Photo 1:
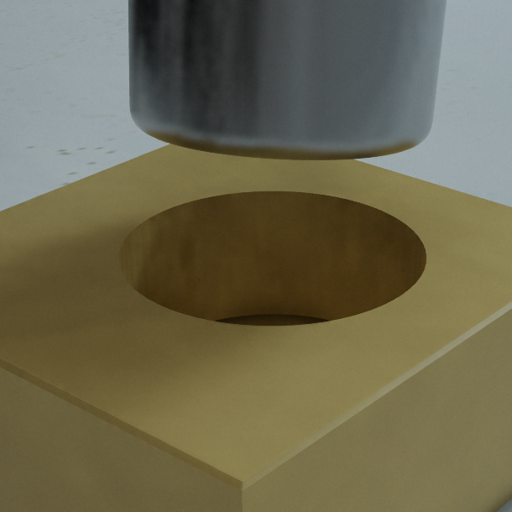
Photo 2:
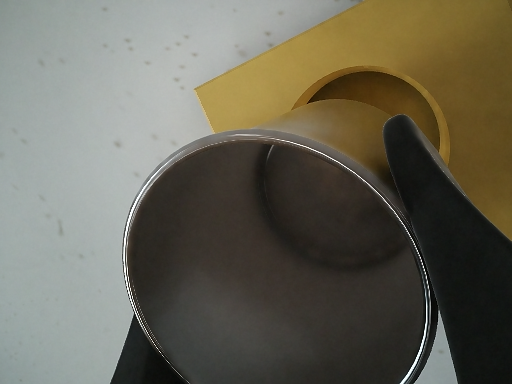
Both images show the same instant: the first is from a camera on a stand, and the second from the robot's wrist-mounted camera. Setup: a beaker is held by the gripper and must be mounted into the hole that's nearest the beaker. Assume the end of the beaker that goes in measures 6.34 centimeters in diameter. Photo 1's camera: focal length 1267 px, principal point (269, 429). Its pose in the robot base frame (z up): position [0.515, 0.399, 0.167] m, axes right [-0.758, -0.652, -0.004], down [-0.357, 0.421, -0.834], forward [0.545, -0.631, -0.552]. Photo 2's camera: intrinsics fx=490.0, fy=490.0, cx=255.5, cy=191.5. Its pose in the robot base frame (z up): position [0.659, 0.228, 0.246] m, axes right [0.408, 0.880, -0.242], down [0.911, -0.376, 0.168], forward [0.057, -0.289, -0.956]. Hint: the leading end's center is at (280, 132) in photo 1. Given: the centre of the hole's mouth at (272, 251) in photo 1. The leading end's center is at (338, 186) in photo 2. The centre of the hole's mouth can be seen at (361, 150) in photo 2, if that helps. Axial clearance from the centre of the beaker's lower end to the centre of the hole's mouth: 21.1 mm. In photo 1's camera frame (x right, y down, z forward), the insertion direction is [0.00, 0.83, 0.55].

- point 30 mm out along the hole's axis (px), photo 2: (358, 158)
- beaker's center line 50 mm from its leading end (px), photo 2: (300, 240)
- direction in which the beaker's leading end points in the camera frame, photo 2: [0.35, -0.29, 0.89]
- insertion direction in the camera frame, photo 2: [0.24, -0.17, 0.96]
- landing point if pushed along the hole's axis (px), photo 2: (342, 178)
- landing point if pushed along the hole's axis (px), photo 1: (280, 225)
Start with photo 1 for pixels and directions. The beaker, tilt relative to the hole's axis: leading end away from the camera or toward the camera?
toward
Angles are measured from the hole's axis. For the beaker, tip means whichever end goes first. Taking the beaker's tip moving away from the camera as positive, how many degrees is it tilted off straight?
-9.9°
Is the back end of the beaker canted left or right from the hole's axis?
right
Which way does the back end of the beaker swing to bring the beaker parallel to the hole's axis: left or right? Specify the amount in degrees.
left, 2.9 degrees
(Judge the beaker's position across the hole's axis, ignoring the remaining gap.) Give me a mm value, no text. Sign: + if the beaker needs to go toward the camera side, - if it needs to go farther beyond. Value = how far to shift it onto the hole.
13.0
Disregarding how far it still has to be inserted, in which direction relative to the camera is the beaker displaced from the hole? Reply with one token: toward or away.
away
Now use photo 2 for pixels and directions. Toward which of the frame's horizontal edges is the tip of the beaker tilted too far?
Toward the top edge
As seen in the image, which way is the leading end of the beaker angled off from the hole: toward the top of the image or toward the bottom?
top
